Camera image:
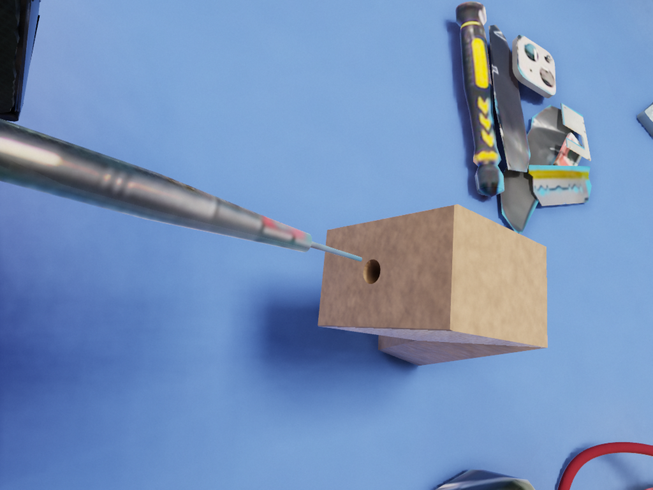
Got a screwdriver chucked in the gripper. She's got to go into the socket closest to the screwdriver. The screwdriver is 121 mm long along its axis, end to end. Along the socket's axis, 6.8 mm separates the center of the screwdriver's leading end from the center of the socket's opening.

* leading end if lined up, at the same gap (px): [354, 267]
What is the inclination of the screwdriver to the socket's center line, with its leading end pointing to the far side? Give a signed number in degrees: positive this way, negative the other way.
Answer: 0
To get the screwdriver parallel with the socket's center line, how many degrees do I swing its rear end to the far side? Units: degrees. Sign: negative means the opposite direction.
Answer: 0
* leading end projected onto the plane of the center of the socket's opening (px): [377, 264]
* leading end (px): [360, 259]
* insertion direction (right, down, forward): [0.74, 0.22, 0.63]
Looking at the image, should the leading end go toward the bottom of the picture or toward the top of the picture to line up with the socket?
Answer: down
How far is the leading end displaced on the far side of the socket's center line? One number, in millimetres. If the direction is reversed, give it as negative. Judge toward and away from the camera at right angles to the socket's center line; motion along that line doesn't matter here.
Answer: -1
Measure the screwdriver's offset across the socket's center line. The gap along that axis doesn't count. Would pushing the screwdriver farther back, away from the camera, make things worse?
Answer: No
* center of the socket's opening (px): [371, 271]
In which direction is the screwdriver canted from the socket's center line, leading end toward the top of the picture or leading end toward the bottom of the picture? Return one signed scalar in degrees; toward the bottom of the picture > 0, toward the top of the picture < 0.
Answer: 1
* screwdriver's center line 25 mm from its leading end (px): [287, 237]
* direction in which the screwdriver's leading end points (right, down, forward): [0.74, 0.23, 0.64]
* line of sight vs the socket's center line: 45°
